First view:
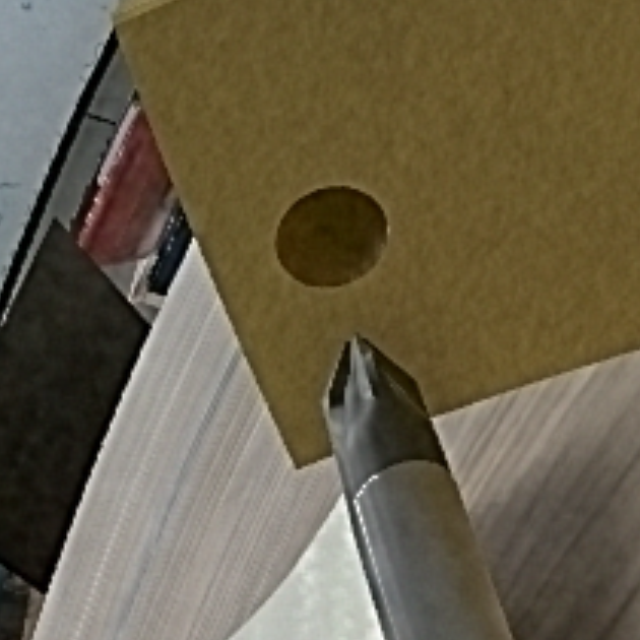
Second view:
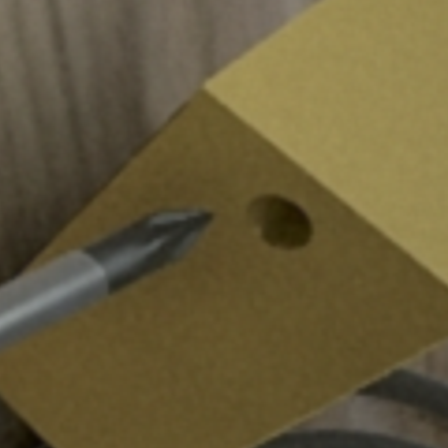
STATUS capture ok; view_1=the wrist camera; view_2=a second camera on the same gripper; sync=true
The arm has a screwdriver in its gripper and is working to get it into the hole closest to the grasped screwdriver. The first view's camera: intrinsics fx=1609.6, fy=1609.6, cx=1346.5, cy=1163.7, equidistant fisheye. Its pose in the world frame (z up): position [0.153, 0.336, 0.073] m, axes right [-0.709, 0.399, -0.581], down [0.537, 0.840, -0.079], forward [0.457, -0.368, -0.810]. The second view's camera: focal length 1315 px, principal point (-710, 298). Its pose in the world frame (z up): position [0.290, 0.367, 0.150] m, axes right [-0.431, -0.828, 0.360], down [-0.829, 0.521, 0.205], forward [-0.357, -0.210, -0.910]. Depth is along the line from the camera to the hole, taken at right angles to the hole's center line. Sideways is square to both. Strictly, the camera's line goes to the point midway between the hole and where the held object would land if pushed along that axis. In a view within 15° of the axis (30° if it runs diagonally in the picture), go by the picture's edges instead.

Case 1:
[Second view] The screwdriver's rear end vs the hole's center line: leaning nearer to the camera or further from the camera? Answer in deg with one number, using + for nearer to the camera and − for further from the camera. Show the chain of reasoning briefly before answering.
Leading end at (209, 214)
10 mm back along its center line: (129, 254)
If it were straight, that would be at (147, 260)
The difference has a component of 10.0 px further from the camera
At about 6.43 px/mm, that's 10.0 / 6.43 = 1.6 mm
Its rear end leans asin(1.6 / 10) = 9° that way, so its leading end points nearer to the camera
So: -9
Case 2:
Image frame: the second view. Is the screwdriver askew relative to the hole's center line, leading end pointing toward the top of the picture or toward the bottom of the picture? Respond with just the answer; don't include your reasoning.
Down
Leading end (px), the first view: (355, 341)
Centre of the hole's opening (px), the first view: (331, 237)
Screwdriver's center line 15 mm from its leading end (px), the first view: (404, 501)
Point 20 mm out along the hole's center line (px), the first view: (315, 415)
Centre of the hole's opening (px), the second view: (278, 222)
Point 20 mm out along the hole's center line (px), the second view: (153, 316)
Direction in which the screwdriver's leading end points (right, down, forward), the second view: [0.89, -0.45, 0.00]
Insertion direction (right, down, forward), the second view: [0.83, -0.52, 0.21]
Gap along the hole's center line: 5.1 mm
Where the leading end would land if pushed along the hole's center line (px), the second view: (239, 191)
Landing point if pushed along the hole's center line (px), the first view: (358, 300)
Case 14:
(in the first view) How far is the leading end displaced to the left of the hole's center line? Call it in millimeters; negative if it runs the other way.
-2.0
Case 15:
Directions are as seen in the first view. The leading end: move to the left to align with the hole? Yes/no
Yes
